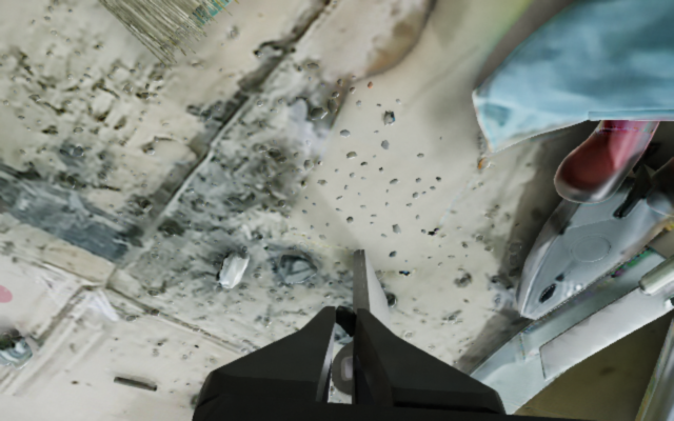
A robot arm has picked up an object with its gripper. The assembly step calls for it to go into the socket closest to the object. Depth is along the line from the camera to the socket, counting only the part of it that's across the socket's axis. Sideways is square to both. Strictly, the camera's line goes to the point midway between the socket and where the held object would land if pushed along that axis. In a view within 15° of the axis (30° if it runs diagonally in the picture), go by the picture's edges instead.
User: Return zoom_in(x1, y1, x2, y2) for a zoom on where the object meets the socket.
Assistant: zoom_in(310, 280, 420, 390)
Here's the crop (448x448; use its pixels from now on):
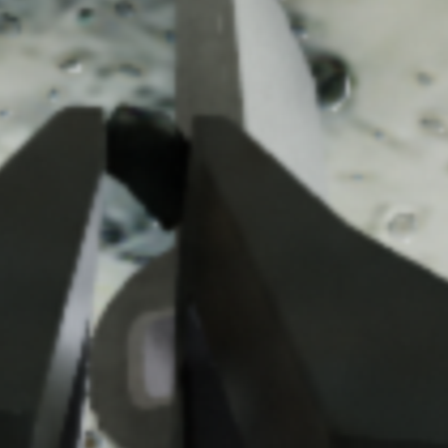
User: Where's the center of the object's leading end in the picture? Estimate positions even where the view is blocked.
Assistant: [180, 223]
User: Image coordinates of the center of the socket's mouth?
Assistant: [217, 345]
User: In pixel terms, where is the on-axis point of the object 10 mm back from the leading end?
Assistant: [129, 134]
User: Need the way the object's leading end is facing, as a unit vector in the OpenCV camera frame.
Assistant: [0.37, 0.73, 0.58]
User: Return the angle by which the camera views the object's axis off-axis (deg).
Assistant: 44
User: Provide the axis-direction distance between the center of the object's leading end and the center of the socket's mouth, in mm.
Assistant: 13.8
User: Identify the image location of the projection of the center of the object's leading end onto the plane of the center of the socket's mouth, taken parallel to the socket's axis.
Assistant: [238, 333]
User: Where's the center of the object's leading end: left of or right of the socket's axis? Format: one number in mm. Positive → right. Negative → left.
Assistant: 1.8
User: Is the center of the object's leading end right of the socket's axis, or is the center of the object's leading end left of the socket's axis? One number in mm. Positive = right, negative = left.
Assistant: 1.8
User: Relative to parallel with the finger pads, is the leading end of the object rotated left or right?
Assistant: Right
